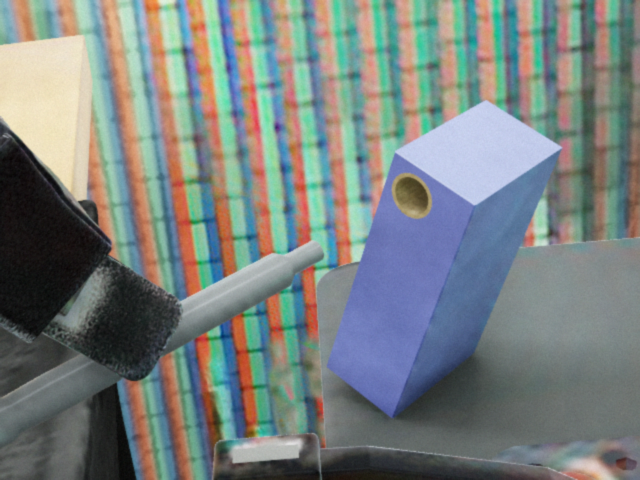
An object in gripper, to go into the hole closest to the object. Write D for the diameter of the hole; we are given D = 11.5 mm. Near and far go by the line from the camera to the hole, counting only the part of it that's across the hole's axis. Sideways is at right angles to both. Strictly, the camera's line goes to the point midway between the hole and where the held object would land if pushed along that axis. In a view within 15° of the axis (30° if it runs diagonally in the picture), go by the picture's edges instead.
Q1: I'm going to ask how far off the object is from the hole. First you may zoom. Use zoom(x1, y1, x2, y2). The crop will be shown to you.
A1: zoom(220, 10, 540, 330)
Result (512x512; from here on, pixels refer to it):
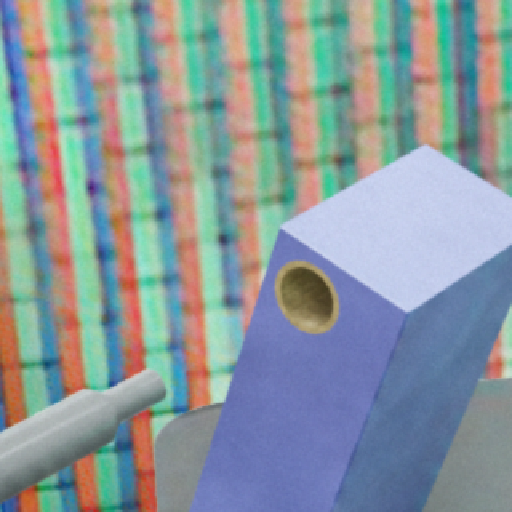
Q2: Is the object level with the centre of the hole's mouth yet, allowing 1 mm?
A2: no
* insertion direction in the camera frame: [0.64, -0.38, 0.67]
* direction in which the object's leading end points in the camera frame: [0.74, -0.40, 0.54]
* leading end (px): [154, 384]
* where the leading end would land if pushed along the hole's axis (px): [269, 314]
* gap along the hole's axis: 32.7 mm
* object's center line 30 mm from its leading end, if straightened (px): [34, 458]
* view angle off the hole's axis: 43°
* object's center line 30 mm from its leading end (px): [15, 459]
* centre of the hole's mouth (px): [306, 297]
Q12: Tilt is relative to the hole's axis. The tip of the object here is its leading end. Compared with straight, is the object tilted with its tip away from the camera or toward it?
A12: It's tilted with its tip toward the camera.
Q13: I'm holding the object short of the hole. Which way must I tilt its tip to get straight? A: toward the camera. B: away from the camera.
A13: B
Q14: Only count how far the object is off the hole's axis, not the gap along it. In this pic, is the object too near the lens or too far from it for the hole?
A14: Too far
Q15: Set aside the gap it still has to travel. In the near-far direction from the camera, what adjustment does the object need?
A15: Move it nearer the camera.
